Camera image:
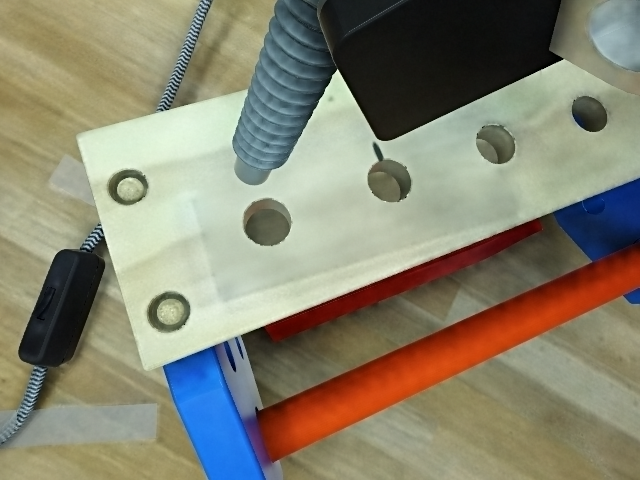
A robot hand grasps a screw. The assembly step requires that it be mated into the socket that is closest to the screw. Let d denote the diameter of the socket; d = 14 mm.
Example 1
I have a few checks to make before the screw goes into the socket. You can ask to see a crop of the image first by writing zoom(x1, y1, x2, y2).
zoom(70, 0, 370, 300)
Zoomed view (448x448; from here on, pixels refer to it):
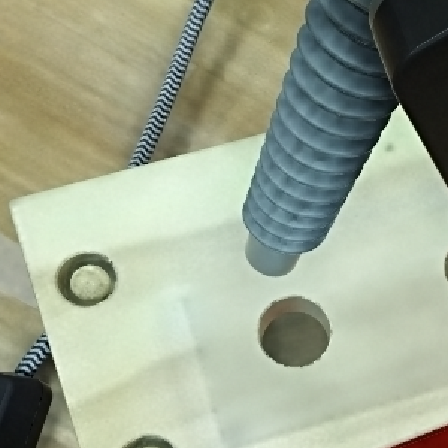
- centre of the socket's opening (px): [295, 331]
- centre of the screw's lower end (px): [270, 256]
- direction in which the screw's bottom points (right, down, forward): [-0.40, 0.41, 0.82]
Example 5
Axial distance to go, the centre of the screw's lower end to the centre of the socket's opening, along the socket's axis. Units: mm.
Hard to tell from nearly end-on: about 22 to 34 mm. A side view would settle it.
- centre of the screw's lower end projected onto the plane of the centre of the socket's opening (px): [278, 315]
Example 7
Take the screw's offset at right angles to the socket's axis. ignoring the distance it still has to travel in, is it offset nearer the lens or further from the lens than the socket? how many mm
further from the lens, 3.4 mm
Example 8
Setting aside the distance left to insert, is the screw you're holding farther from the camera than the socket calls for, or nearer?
Farther
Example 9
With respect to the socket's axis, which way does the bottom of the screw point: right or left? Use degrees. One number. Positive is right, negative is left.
-18
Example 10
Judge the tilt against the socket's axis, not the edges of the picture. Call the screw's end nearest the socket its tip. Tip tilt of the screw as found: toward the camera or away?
As found, the tip is tilted 12° toward the camera.
